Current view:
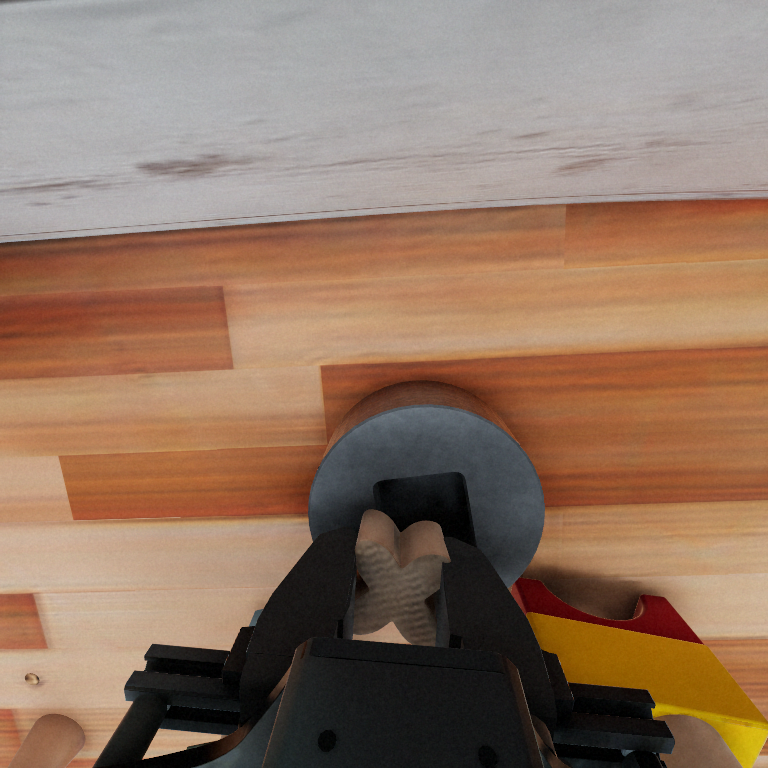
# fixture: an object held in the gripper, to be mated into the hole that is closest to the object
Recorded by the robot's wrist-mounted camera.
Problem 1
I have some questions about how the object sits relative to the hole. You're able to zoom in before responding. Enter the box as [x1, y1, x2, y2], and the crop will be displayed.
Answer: [230, 390, 530, 690]
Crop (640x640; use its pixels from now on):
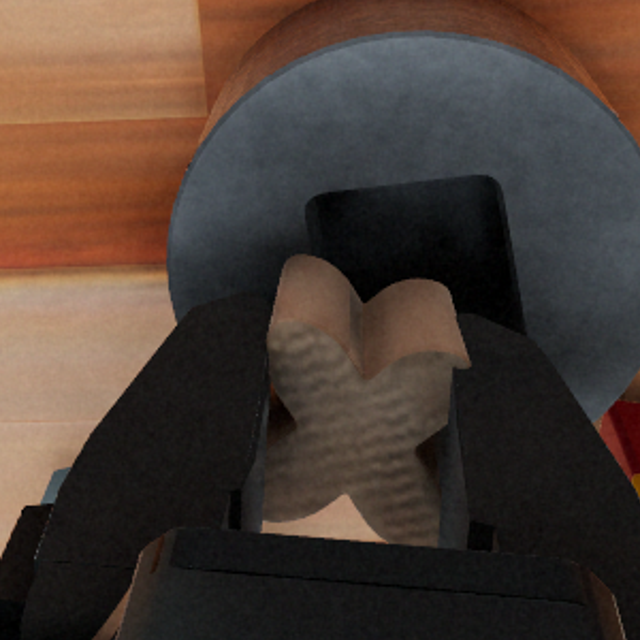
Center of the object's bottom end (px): (356, 353)
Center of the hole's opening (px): (416, 274)
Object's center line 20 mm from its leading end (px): (357, 419)
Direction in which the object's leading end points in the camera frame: [0.03, -0.03, 1.00]
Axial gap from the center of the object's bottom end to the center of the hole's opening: 3.2 mm
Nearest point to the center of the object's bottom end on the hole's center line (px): (418, 286)
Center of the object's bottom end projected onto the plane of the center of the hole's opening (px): (356, 339)
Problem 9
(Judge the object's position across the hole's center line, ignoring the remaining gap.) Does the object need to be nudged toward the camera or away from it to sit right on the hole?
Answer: Toward it
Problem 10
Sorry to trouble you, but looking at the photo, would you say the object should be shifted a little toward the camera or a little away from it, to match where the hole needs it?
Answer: toward
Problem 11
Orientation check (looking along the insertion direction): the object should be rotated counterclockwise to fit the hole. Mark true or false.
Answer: True
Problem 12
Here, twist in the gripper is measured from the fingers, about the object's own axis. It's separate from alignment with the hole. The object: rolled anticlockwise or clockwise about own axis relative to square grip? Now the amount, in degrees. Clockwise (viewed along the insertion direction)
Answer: Clockwise, 5.5°
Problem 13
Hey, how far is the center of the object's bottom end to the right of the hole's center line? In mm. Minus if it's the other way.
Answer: -9.2
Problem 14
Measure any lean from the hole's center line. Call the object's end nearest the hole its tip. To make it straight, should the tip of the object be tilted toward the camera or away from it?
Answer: The tip should be tilted 11.7° toward the camera.
